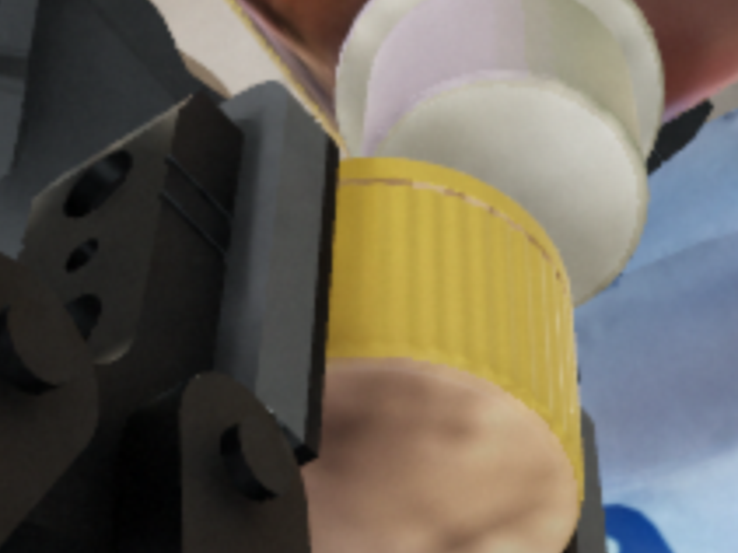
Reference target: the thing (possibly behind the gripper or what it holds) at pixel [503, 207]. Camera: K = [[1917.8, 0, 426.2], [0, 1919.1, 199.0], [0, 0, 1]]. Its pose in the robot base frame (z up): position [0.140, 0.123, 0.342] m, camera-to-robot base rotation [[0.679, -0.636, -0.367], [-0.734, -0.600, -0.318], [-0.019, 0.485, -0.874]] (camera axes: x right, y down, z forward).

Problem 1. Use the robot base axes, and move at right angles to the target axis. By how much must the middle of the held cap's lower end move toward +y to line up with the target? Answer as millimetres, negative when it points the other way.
-5
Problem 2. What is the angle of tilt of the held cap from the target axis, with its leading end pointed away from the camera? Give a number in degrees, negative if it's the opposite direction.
-9
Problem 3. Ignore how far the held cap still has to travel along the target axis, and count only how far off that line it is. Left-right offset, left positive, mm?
10 mm
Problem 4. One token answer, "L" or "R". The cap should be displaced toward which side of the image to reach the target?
R
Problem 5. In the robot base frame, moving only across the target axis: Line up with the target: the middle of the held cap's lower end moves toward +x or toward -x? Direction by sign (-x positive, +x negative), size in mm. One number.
-10
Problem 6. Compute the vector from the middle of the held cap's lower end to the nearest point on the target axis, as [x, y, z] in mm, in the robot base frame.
[9.8, -5.2, 0.0]
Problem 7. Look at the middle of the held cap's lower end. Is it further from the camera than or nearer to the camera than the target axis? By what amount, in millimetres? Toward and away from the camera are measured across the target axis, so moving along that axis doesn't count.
4 mm further
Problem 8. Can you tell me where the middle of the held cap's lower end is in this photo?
(377, 308)
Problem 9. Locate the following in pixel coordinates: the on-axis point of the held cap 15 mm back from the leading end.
(374, 438)
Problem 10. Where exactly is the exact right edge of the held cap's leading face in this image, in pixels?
(570, 310)
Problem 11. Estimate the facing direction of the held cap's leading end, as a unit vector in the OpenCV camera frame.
[0.00, -0.62, 0.78]
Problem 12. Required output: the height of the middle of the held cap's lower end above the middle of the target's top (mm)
11
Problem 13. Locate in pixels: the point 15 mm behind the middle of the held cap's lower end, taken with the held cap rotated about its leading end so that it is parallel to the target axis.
(369, 413)
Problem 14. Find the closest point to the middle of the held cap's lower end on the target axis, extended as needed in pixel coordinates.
(505, 272)
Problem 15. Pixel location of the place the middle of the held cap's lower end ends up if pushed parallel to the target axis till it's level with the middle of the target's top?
(382, 242)
